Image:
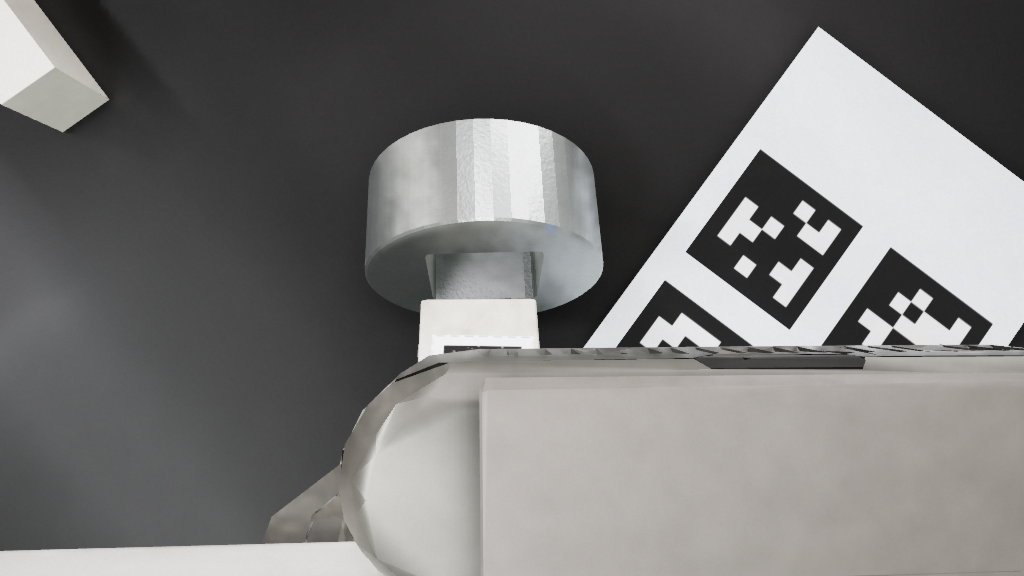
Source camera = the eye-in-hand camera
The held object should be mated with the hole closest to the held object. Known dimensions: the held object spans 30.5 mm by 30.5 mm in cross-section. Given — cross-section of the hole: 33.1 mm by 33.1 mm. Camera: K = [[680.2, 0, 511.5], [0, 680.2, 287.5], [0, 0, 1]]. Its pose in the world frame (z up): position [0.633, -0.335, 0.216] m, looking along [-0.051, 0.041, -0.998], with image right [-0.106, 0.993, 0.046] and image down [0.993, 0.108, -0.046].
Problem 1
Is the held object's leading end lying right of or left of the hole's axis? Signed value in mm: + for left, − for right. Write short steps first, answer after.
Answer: Leading end at (478, 329), hole at (485, 277)
Gap along the axis ≈ 18.7 mm
Pushed straight in, it lands at (477, 268)
Its miss has a component of 7.8 px left
Scale that way ≈ 3.41 px/mm
Offset = 7.8 / 3.41 = 2.3 mm
=> 2.3
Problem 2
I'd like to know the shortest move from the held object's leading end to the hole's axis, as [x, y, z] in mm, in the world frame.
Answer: [1.9, 2.6, -5.9]
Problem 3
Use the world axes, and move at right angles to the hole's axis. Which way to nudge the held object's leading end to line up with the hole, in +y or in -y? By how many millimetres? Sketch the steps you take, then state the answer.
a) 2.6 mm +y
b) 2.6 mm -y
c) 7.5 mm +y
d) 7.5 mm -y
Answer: Move right ≈ 2.3 mm, along [-0.14, 0.99, 0.00]
Move away from the camera ≈ 6.3 mm, along [0.35, 0.05, -0.93]
y: 2.3 × 0.99 + 6.3 × 0.05 = 2.6 mm
=> a
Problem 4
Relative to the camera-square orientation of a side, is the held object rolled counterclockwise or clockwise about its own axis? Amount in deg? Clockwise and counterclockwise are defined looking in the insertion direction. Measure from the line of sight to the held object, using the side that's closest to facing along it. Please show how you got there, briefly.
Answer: Across its leading end, its midline runs from (424, 330) to (532, 329)
Square to the camera, that would run from (424, 330) to (532, 328)
So it's rolled about 1° clockwise
=> 1° clockwise
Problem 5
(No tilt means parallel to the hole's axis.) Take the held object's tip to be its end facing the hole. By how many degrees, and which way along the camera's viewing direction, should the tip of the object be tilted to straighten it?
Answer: 14° toward the camera
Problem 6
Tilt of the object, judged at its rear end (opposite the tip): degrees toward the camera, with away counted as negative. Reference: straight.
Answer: 14°
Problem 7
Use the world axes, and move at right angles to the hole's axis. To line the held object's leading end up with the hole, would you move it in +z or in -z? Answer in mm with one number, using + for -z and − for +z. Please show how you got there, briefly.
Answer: Move right ≈ 2.3 mm, along [-0.14, 0.99, 0.00]
Move away from the camera ≈ 6.3 mm, along [0.35, 0.05, -0.93]
z: 2.3 × 0.0 + 6.3 × -0.93 = -5.9 mm
=> 5.9
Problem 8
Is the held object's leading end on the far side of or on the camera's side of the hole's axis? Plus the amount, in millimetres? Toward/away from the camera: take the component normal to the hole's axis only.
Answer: 6.3 mm to the camera's side
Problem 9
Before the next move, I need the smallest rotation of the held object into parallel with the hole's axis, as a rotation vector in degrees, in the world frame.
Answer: [-2, 14, 1]
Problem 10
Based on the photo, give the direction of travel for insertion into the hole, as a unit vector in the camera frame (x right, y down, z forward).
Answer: [-0.04, -0.92, 0.40]
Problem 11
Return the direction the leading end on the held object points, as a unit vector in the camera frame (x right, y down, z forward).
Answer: [-0.04, -0.79, 0.61]
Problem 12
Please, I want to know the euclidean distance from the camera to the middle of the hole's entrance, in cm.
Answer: 20.3 cm
